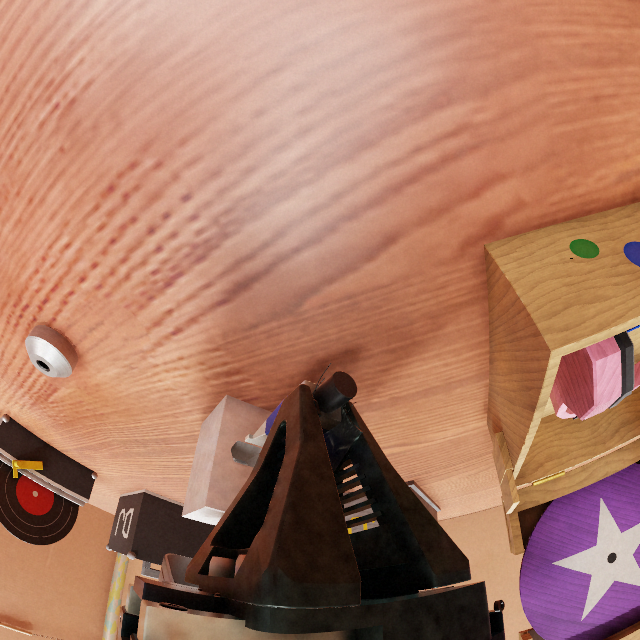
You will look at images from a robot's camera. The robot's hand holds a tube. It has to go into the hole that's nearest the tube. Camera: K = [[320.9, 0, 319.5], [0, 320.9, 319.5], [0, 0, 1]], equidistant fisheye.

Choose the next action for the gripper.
Shift the tube 2 mm right and 2 mm up in the image. Then guide it straight in.
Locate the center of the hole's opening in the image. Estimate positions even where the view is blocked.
[250, 455]
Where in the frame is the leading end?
[265, 445]
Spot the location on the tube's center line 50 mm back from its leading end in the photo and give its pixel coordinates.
[323, 401]
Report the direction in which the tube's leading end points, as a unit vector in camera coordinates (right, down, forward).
[-0.56, 0.61, 0.56]
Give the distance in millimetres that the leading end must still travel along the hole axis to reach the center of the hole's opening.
23 mm
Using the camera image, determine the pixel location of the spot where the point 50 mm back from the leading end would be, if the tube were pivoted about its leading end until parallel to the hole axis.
[325, 403]
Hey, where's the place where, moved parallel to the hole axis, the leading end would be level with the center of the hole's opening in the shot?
[246, 458]
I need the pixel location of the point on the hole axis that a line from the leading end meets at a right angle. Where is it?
[268, 442]
